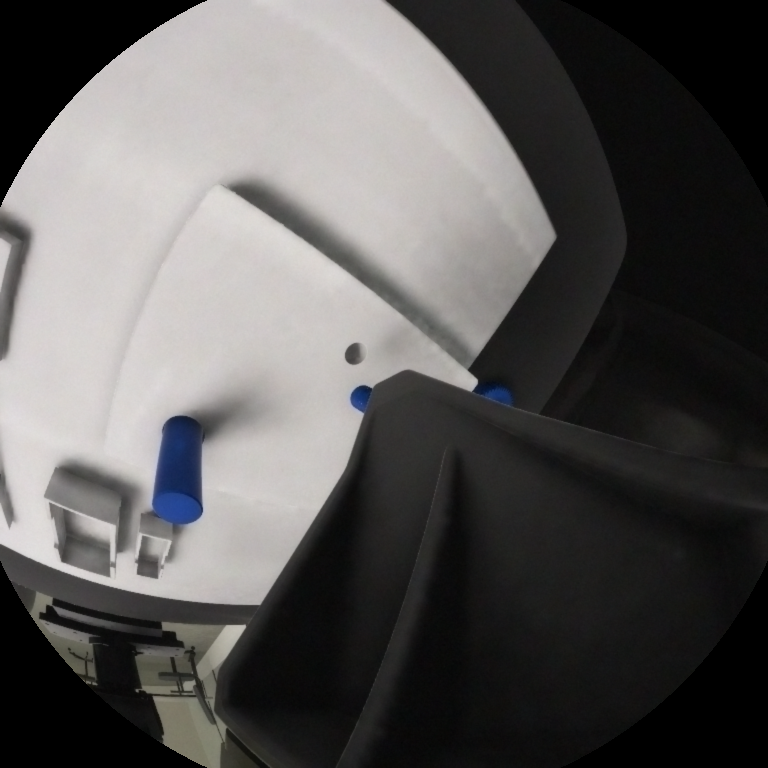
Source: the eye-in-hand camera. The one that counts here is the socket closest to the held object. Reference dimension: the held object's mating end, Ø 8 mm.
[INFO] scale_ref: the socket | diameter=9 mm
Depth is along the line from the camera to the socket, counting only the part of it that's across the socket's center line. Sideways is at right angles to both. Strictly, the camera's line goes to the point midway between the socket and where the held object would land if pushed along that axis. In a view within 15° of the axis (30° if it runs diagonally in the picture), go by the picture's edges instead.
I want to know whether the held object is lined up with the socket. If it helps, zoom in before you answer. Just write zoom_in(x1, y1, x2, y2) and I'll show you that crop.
zoom_in(280, 320, 400, 440)
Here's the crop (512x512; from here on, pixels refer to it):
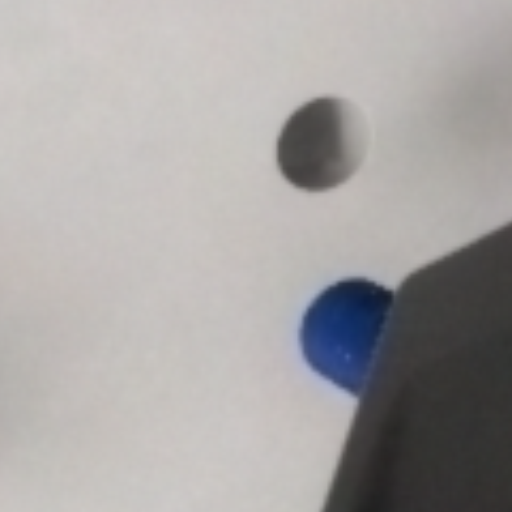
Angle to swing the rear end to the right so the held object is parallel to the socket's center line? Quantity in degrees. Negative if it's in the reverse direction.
-13
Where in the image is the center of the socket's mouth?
x=325, y=144
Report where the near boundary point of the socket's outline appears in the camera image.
x=298, y=111
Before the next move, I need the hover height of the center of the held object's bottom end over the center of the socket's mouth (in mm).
20.5
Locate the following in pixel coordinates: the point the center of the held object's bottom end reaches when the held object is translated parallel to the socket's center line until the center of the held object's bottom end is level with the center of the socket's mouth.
x=253, y=211
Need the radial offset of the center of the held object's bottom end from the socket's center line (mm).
8.7
